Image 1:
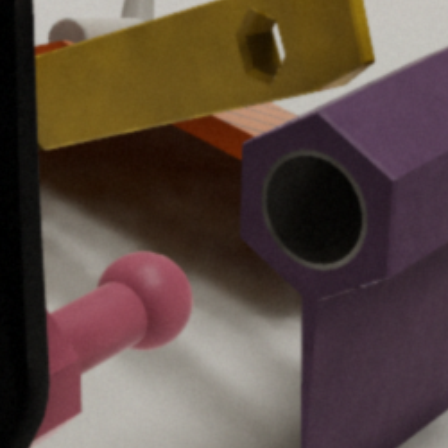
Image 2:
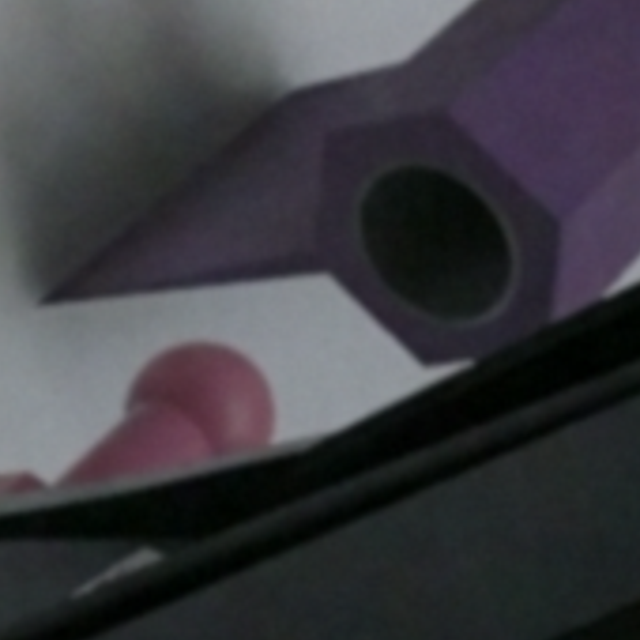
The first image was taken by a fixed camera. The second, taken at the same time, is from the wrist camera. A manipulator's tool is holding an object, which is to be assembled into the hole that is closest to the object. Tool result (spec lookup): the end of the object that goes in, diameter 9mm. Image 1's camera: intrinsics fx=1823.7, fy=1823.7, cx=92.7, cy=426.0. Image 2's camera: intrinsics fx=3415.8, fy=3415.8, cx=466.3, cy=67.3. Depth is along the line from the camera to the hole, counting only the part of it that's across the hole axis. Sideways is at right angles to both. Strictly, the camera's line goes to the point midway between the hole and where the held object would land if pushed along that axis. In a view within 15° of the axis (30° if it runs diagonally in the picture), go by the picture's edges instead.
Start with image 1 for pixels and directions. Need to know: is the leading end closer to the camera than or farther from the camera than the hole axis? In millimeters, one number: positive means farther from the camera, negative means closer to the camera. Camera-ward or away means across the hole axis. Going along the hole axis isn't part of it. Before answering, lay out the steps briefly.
Image 1: leading end at (172, 285), hole at (313, 210)
Image 2: leading end at (239, 378), hole at (435, 243)
Let g be the gap along the axis, d the offset away from image 1's camera, and s the offset downward in image 1
s ≈ -0.2 mm
In image 1 it looks 14.5 mm out along the axis: 0.61 g + 0.79 d = 14.5
In image 2 it looks -2.4 mm across the axis (down is positive): -0.99 d + 0.16 s = -2.4
Solving: g = 20.7 mm, d = 2.4 mm
Final answer: 2.4
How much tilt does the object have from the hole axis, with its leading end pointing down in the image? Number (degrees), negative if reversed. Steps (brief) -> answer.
Leading end at (172, 285)
10 mm back along its center line: (105, 322)
If it were straight, that would be at (105, 321)
The difference has a component of 0.4 px down in the image
At about 11.32 px/mm, that's 0.4 / 11.32 = 0.0 mm
Its tail end leans asin(0.0 / 10) = 0° that way
Final answer: 0
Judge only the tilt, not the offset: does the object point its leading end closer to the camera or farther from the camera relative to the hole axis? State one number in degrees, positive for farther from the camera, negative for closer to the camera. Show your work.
Leading end at (172, 285)
10 mm back along its center line: (105, 322)
If it were straight, that would be at (105, 321)
The difference has a component of 0.2 px closer to the camera
At about 7.97 px/mm, that's 0.2 / 7.97 = 0.0 mm
Its tail end leans asin(0.0 / 10) = 0° that way
Final answer: 0
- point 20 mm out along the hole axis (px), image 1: (193, 275)
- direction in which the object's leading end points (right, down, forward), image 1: [0.63, -0.38, 0.68]
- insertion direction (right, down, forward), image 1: [0.63, -0.38, 0.68]
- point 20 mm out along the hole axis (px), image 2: (273, 400)
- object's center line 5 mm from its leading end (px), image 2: (194, 421)
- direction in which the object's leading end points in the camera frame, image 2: [0.48, -0.43, 0.76]
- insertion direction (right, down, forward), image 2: [0.48, -0.43, 0.77]
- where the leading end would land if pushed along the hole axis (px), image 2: (407, 219)
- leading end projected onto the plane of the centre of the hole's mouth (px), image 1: (295, 218)
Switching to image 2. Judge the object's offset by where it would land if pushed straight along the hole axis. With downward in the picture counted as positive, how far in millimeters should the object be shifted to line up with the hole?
+2.4 mm
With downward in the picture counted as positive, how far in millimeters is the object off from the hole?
-2.4 mm
